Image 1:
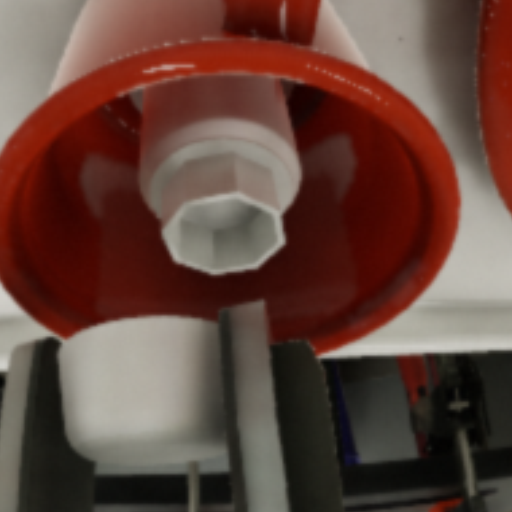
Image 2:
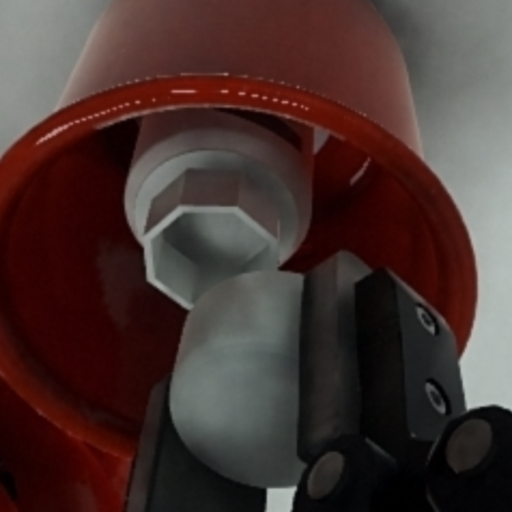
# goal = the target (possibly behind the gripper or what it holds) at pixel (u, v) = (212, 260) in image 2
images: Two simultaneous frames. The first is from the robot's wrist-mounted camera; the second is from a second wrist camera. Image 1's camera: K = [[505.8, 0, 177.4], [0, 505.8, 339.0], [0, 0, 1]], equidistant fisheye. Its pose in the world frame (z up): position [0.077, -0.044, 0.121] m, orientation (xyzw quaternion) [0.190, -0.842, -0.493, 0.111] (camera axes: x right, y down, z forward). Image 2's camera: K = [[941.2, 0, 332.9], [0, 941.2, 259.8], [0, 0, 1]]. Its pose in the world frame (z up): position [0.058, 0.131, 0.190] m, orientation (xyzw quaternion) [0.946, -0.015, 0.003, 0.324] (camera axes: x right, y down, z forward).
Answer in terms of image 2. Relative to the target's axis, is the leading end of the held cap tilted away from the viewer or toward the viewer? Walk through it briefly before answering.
Leading end at [281, 354]
10 mm back along its center line: [271, 396]
If it were straight, that would be at [279, 400]
The difference has a component of 3.2 px toward the viewer
At about 4.65 px/mm, that's 3.2 / 4.65 = 0.7 mm
Its rear end leans asin(0.7 / 10) = 4° that way, so its leading end points away from the viewer
Final answer: Away
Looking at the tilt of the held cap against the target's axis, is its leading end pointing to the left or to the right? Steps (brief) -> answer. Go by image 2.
Leading end at [281, 354]
10 mm back along its center line: [271, 396]
If it were straight, that would be at [279, 400]
The difference has a component of 8.6 px to the left
At about 6.64 px/mm, that's 8.6 / 6.64 = 1.3 mm
Its rear end leans asin(1.3 / 10) = 7° that way, so its leading end points to the right
Final answer: Right
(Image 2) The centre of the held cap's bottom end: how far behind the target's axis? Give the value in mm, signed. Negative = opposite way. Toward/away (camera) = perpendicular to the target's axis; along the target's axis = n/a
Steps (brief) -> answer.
Image 2: leading end at [281, 354], target at [212, 260]
Image 1: leading end at [152, 355], target at [223, 237]
Let g be the gap along the axis, d the offset away from image 2's camera, and s the offset to the right in image 2
s ≈ 13.2 mm
In image 2 it looks 13.4 mm out along the axis: 0.62 g + 0.78 d - 0.05 s = 13.4
In image 1 it looks 19.2 mm out along the axis: 0.76 g - 0.49 d - 0.43 s = 19.2
Solving: g = 29.3 mm, d = -5.3 mm
Final answer: -5.3
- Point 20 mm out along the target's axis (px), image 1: [228, 318]
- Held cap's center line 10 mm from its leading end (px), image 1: [155, 412]
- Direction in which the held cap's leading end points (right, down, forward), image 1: [-0.07, -0.93, 0.37]
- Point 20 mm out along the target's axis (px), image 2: [202, 332]
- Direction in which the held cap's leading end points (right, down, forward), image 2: [0.10, -0.54, 0.83]
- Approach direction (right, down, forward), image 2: [-0.02, -0.61, 0.79]
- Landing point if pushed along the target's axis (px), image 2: [285, 244]
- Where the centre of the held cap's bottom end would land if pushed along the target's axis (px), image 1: [156, 227]
